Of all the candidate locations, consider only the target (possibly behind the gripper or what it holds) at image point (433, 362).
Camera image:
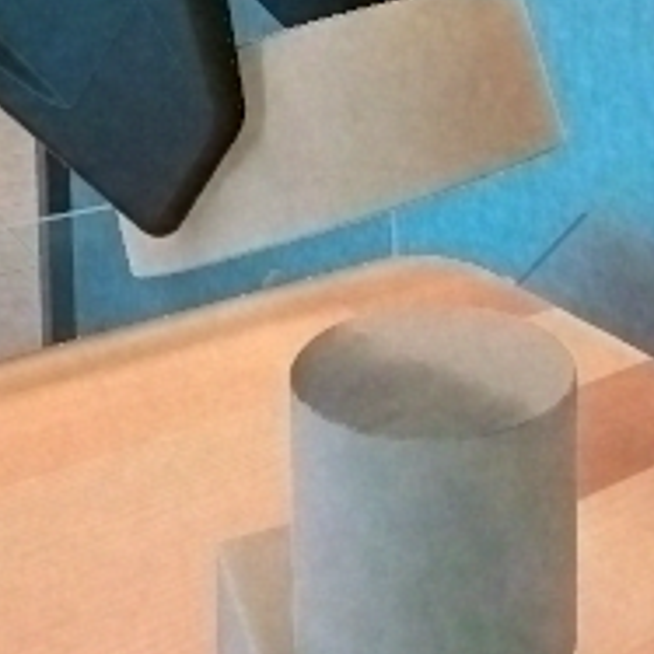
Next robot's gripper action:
Swing the held object's rear end 16 degrees right and 15 degrees to the near side, pivoting on its lower end. Move the held object 7.3 mm right and 9.2 mm to the far side. Then push it straight on.
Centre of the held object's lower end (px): [355, 206]
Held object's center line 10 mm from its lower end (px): [326, 99]
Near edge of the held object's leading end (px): [328, 231]
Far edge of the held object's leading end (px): [374, 188]
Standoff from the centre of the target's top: 19.4 mm
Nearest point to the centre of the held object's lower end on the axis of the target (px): [431, 173]
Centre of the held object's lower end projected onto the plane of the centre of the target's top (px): [358, 411]
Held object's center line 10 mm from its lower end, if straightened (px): [354, 97]
